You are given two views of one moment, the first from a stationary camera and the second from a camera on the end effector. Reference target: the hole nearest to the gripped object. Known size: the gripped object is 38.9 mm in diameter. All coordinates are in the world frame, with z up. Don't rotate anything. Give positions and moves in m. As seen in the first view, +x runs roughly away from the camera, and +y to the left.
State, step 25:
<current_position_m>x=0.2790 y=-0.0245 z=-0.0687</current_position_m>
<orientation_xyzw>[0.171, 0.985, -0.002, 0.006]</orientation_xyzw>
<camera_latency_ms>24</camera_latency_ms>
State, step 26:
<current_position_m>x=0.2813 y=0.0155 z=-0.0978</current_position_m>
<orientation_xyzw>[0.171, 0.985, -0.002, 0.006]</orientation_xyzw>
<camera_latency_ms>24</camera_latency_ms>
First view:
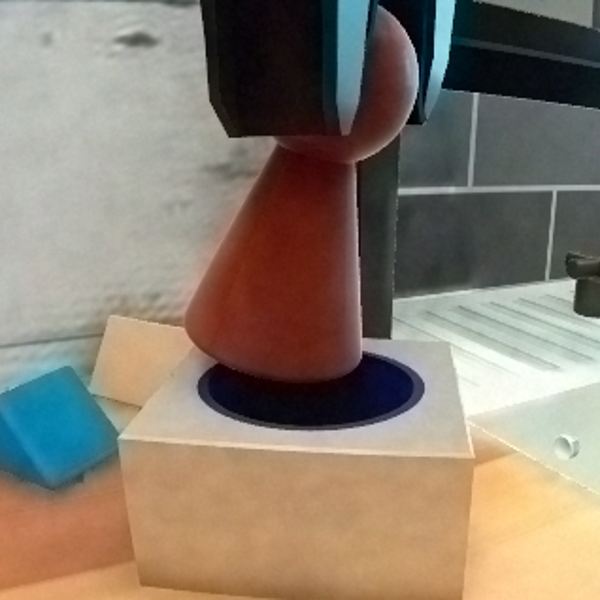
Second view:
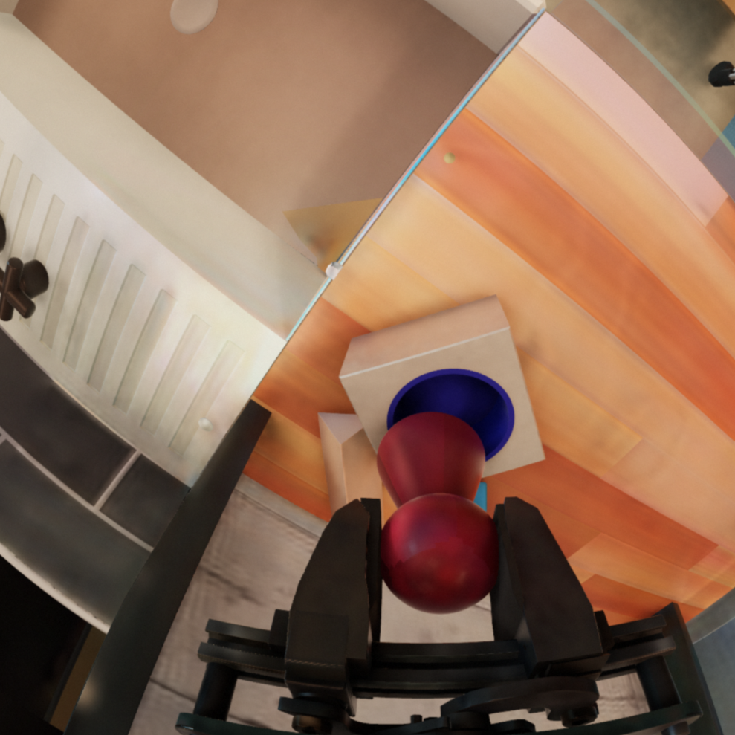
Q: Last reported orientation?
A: [0.171, 0.985, -0.002, 0.006]
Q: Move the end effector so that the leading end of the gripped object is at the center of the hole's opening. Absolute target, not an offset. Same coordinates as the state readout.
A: x=0.2707 y=0.0056 z=-0.1031
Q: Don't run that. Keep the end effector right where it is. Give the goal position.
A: x=0.2813 y=0.0155 z=-0.0978
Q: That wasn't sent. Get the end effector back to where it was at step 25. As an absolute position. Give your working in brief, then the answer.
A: Now at x=0.2813 y=0.0155 z=-0.0978
Move by x=-0.0023 y=-0.0400 z=0.0291
x: 0.2813 - 0.0023 = 0.2790
y: 0.0155 - 0.0400 = -0.0245
z: -0.0978 + 0.0291 = -0.0687
=> x=0.2790 y=-0.0245 z=-0.0687
